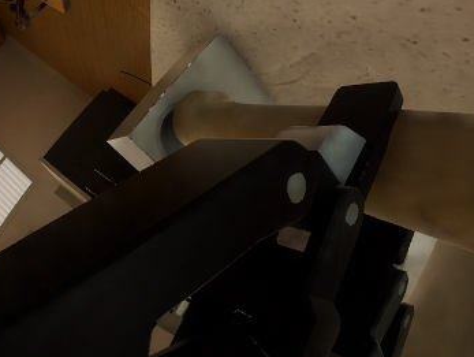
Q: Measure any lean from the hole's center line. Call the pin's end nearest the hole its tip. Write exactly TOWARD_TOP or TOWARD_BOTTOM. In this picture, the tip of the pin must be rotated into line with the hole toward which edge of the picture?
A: TOWARD_BOTTOM
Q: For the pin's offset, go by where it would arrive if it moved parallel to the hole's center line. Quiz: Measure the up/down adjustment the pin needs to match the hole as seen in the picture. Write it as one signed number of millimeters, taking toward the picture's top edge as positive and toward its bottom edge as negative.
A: -9 mm
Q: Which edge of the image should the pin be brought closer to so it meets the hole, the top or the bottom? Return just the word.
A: bottom
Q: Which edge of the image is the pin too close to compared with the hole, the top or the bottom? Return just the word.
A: top
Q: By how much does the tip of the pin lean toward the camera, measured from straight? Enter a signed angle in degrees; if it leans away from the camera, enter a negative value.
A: -9.8°
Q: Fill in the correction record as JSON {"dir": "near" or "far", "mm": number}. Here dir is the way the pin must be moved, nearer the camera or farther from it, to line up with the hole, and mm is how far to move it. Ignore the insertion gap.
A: {"dir": "near", "mm": 8}
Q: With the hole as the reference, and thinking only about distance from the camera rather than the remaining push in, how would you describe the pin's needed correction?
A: Closer to the camera
